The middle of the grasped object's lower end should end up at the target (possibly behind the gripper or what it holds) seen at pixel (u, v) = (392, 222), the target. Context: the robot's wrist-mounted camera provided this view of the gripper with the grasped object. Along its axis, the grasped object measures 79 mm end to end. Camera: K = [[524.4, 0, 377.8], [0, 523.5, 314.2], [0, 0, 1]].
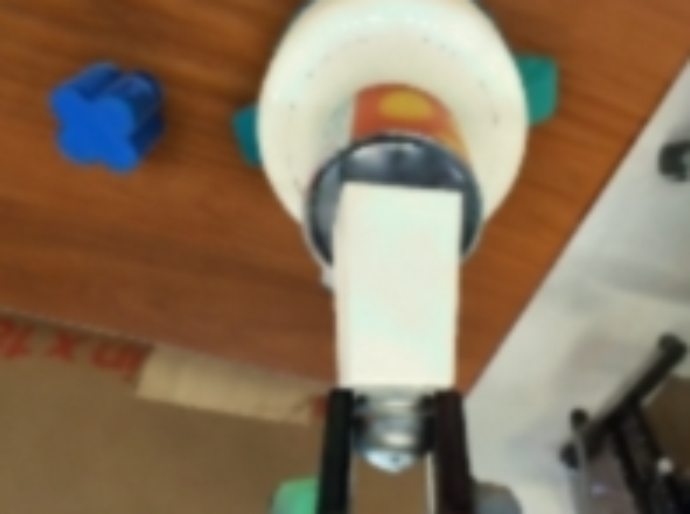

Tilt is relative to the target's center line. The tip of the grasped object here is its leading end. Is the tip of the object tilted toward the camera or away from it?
toward

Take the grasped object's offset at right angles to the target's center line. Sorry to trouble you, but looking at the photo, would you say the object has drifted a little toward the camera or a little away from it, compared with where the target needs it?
toward

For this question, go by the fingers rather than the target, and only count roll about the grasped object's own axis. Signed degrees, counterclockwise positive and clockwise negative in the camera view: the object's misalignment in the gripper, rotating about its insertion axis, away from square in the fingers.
-10°
